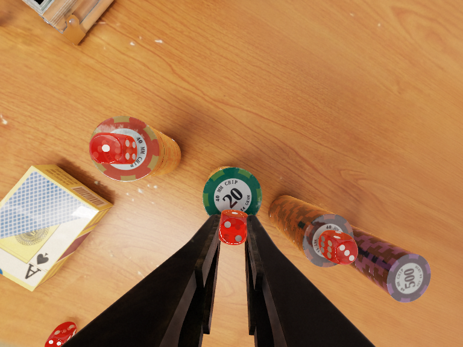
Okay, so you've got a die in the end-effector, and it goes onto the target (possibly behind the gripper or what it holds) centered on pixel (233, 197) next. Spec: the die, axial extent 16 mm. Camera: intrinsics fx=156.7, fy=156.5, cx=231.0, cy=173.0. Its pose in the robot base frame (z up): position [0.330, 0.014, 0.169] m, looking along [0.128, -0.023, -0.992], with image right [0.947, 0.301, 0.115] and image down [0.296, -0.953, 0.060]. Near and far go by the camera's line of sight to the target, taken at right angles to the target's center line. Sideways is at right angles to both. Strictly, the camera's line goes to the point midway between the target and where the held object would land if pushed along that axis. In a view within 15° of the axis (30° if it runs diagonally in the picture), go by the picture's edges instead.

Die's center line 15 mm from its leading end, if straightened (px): (236, 231)
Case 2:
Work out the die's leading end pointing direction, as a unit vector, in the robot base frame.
[0.13, 0.02, -0.99]
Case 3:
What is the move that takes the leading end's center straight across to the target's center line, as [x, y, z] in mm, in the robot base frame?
[-4.5, 14.6, 0.0]
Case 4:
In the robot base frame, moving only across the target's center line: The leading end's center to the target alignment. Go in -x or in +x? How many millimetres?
-x, 4.5 mm
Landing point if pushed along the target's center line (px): (232, 220)
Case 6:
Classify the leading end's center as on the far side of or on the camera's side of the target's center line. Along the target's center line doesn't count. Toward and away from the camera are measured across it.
Far side
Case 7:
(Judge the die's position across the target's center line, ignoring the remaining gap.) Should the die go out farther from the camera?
No
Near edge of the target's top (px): (221, 169)
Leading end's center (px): (233, 221)
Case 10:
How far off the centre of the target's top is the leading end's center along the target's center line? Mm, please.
Can't tell exactly when looking along the axis: probably 0 to 6 mm. A look from the side would settle it.
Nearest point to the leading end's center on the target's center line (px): (233, 198)
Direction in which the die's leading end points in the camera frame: [0.02, -0.04, 1.00]
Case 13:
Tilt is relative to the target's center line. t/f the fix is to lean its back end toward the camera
false
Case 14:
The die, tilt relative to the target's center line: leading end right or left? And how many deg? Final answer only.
Right, 6°
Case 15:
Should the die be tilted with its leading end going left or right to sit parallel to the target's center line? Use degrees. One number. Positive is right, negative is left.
-6
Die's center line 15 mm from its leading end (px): (233, 230)
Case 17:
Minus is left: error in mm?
-6.2 mm
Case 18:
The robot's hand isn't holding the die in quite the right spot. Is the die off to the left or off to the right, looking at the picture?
It's off to the left.
